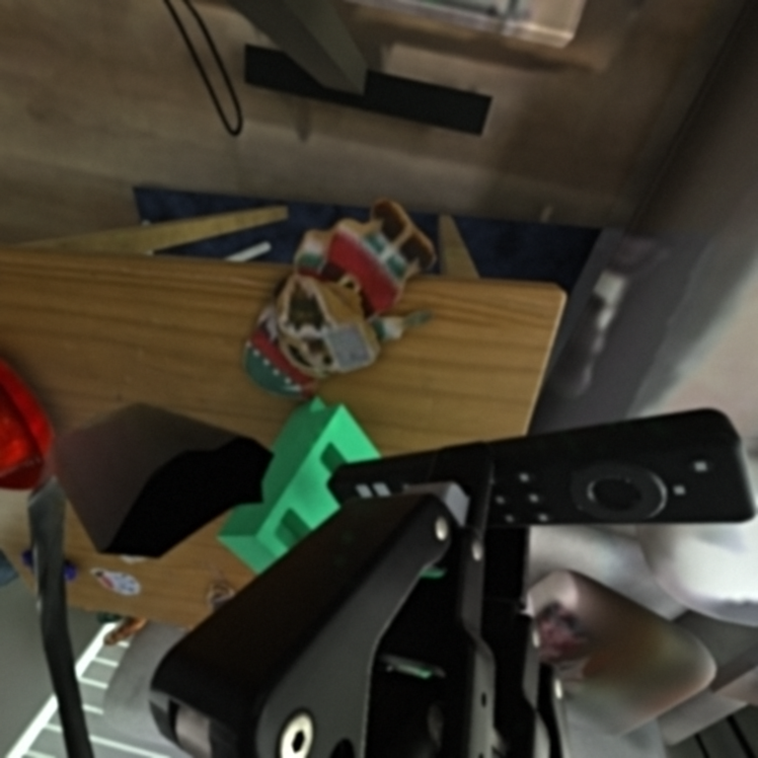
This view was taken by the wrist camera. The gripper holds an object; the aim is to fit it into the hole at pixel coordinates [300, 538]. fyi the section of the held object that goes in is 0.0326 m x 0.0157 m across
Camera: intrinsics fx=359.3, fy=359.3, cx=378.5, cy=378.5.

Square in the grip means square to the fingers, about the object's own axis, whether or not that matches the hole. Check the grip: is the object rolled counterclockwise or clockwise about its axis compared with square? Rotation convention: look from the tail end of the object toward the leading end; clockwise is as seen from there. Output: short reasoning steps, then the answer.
Across its leading end, its midline runs from [329, 474] to [358, 516]
Square in the fingers, that would run from [328, 476] to [359, 514]
So it's rolled about 6° clockwise
Final answer: clockwise

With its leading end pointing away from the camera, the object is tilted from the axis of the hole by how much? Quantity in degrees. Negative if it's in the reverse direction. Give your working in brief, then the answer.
If it were straight, the object would be seen about 47° from end-on
It's seen about 47° from end-on
Its tail end leans 47 - 47 = 0°
Final answer: 0

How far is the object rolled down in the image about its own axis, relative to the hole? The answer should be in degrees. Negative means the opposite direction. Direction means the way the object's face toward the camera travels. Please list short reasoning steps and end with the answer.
Across its leading end, its midline runs from [329, 474] to [358, 516]
Matched to the hole, that would run from [328, 476] to [359, 514]
So it's rolled about 7° up in the image
Final answer: -7

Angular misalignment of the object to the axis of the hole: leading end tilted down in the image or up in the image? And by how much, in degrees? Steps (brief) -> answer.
Leading end at [344, 495]
50 mm back along its center line: [427, 489]
If it were straight, that would be at [428, 488]
The difference has a component of 1.1 px down in the image
At about 2.38 px/mm, that's 1.1 / 2.38 = 0.5 mm
Its tail end leans asin(0.5 / 50) = 1° that way, so its leading end points up in the image
Final answer: 1° up

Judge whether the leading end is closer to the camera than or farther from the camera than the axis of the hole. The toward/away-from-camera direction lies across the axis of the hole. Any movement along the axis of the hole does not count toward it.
farther
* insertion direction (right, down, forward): [-0.79, 0.25, 0.56]
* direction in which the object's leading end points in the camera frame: [-0.78, 0.25, 0.57]
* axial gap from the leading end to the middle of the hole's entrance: 26.6 mm
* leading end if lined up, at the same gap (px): [336, 538]
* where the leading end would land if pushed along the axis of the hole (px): [309, 499]
